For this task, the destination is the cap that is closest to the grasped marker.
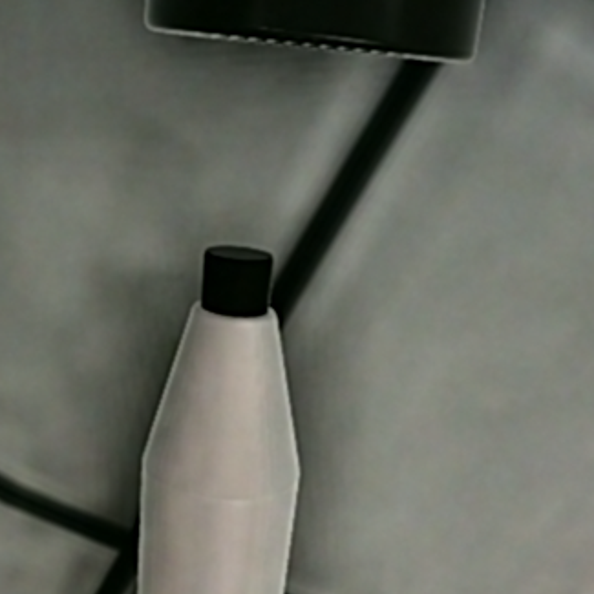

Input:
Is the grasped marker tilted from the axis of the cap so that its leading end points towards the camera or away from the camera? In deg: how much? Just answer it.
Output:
0.9° away

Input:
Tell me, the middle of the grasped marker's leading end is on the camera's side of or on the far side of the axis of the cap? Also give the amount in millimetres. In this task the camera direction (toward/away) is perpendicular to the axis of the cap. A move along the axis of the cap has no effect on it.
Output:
Unclear from this view: somewhere between 7.0 mm to the camera's side and 6.0 mm to the far side. I'd look again from closer, or from another side.

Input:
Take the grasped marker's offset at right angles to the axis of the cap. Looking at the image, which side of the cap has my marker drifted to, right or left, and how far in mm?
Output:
Left, 2.6 mm

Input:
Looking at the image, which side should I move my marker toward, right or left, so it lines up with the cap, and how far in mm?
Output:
Right, 2.6 mm

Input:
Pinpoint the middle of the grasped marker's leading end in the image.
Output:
x=239, y=252

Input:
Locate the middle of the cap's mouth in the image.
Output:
x=308, y=46

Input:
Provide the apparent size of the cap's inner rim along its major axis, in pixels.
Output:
210

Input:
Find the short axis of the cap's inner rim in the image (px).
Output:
4

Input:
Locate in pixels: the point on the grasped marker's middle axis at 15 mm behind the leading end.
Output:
x=219, y=489

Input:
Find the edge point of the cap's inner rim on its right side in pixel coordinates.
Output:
x=413, y=57

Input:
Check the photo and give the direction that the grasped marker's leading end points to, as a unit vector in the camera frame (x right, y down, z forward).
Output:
[0.09, -0.88, -0.47]

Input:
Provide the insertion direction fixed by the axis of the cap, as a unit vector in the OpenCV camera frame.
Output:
[0.09, -0.87, -0.48]

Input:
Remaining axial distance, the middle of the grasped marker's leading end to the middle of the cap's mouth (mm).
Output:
10.4 mm

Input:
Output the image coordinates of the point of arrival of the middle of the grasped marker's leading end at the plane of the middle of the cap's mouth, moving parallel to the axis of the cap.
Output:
x=256, y=41

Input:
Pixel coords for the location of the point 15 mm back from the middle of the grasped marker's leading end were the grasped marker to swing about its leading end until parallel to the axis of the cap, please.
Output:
x=220, y=488
